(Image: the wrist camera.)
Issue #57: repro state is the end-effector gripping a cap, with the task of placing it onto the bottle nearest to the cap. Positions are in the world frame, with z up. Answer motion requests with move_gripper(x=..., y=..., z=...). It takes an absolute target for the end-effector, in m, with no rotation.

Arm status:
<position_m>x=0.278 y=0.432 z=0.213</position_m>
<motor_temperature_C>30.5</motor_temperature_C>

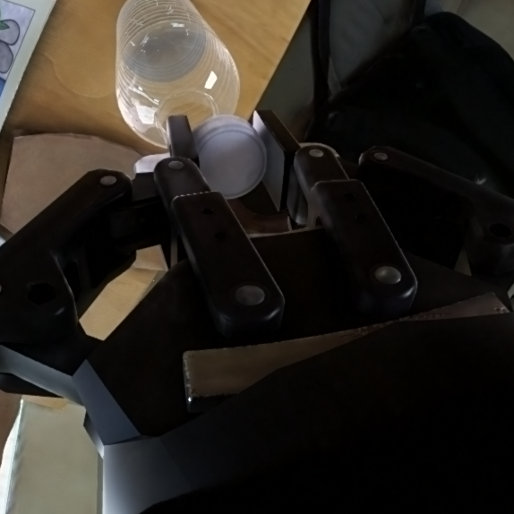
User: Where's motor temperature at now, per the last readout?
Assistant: 30.5 C

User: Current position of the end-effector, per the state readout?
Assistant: x=0.278 y=0.432 z=0.213

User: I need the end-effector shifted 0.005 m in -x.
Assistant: move_gripper(x=0.273, y=0.432, z=0.213)

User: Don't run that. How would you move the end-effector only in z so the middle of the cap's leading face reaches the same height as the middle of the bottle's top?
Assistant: move_gripper(x=0.278, y=0.432, z=0.177)
